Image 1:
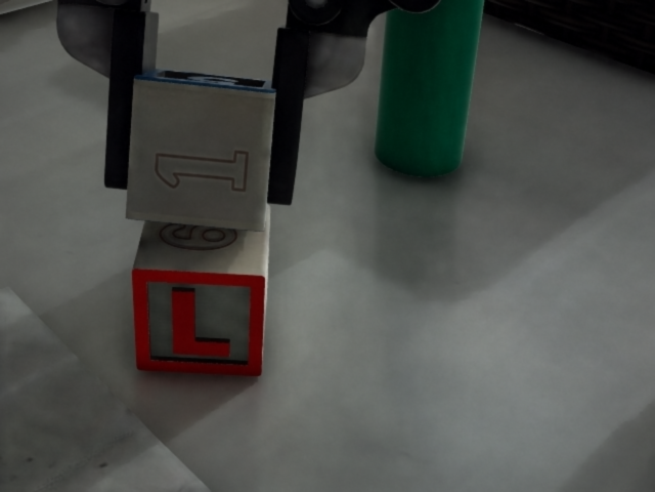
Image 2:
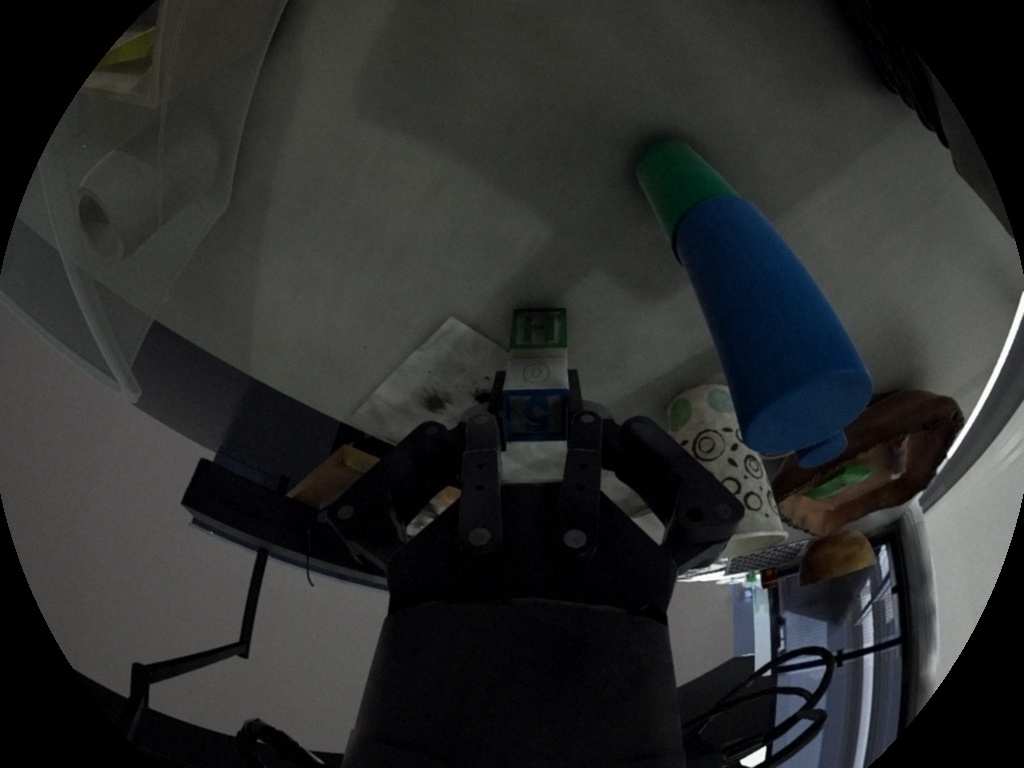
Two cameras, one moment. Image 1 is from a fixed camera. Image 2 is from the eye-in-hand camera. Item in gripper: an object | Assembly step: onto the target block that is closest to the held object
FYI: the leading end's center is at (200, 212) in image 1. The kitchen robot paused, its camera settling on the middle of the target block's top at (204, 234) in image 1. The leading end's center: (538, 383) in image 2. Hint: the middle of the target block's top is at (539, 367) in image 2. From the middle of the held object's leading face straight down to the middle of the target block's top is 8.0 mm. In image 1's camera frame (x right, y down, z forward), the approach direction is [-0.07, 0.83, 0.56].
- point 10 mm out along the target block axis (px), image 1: (204, 197)
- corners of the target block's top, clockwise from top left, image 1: (149, 196), (271, 202), (265, 276), (130, 269)
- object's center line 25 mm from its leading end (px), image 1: (209, 100)
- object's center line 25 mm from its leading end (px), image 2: (537, 412)
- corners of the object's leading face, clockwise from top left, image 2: (508, 359), (566, 357), (565, 406), (512, 407)
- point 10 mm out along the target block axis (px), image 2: (538, 382)
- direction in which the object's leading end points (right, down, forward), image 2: [0.08, -0.53, 0.85]
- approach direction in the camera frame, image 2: [0.08, -0.81, 0.59]
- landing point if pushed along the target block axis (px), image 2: (538, 371)
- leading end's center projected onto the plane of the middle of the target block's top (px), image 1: (200, 242)

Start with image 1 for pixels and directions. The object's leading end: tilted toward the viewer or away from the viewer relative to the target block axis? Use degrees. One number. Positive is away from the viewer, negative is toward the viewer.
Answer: -22

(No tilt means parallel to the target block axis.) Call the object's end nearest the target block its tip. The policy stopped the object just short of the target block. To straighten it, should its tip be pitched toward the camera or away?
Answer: Its tip should be pitched away from the camera.

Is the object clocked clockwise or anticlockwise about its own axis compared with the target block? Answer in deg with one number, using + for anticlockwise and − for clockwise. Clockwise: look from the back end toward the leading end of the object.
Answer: -1

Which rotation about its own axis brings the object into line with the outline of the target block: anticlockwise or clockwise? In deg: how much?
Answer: anticlockwise, 1°

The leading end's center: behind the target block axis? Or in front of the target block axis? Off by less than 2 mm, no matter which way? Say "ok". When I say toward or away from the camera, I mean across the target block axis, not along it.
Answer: in front
